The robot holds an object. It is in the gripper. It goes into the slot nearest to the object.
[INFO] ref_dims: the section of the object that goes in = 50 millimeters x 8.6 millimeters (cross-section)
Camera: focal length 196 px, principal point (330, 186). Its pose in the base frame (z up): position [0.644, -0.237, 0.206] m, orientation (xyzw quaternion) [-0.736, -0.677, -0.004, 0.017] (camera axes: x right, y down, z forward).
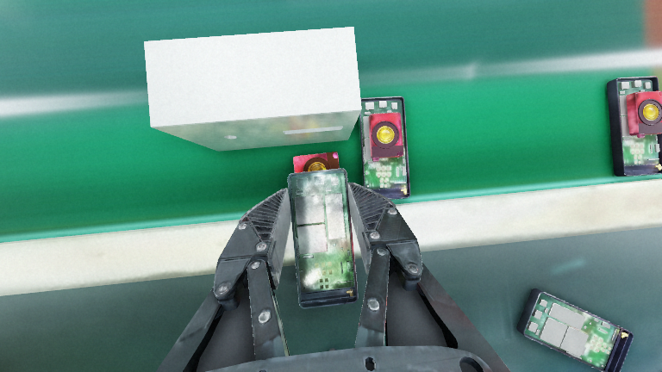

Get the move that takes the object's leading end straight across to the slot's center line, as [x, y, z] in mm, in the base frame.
[0.0, -0.3, -3.6]

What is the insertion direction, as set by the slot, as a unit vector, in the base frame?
[-1.00, -0.01, 0.00]

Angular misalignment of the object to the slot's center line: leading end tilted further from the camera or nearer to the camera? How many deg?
Nearer, 1°

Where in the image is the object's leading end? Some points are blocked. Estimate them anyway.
(317, 171)

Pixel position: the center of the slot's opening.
(313, 130)

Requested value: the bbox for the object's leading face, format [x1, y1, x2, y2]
[289, 168, 344, 173]

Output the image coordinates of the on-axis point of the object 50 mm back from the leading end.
(322, 229)

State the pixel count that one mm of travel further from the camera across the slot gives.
0.4

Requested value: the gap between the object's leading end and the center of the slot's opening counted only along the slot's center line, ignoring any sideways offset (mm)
36.0 mm

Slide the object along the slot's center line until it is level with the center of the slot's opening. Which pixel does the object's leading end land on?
(313, 129)
